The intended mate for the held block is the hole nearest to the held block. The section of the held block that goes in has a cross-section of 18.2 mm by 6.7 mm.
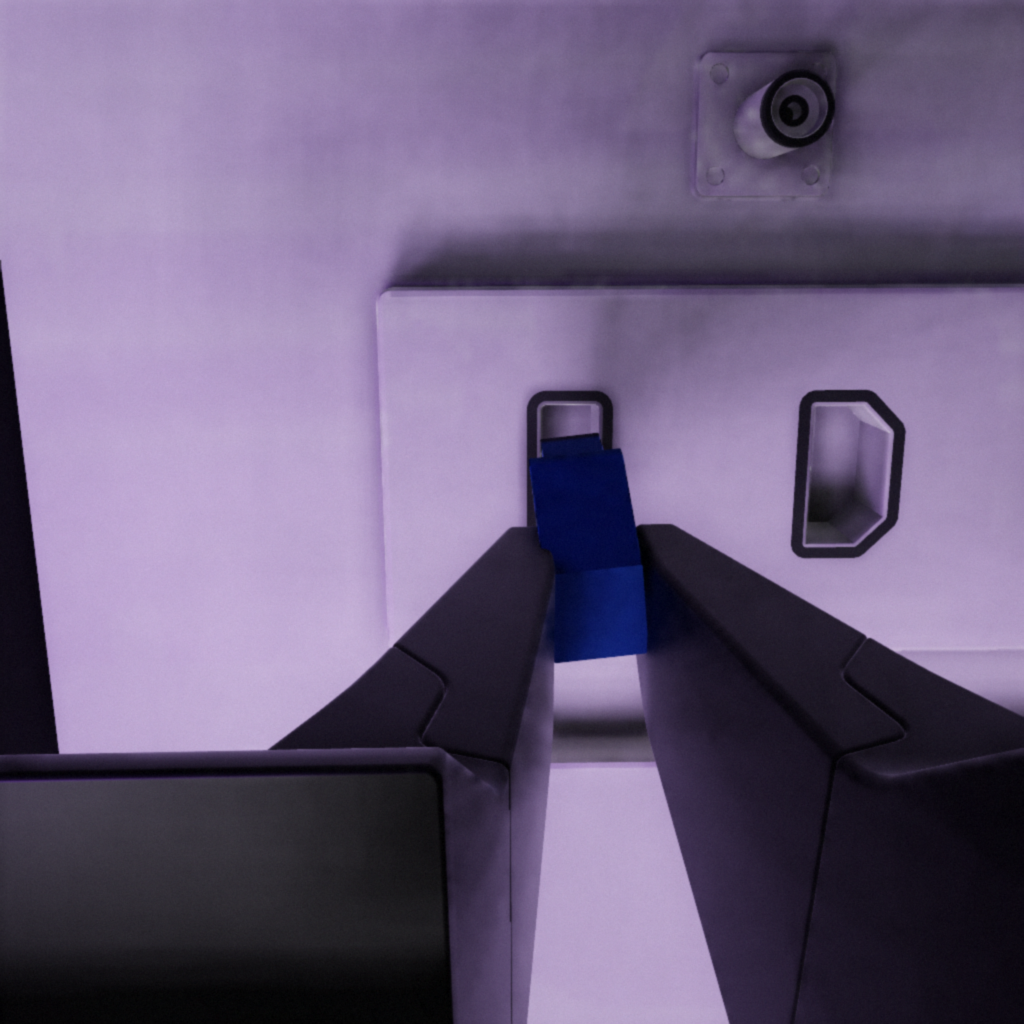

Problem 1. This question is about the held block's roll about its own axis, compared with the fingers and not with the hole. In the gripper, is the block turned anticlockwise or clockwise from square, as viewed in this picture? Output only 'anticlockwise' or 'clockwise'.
anticlockwise
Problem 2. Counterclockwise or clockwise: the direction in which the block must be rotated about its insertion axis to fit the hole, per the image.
clockwise
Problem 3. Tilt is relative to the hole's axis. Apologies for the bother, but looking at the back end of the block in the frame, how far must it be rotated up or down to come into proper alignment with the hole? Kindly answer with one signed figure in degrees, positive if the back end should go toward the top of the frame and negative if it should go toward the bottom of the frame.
+9.7°
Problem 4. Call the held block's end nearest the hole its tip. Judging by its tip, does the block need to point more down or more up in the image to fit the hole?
down
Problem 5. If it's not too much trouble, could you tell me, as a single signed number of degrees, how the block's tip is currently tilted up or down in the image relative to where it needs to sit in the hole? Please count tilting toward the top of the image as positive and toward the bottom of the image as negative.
+9.7°
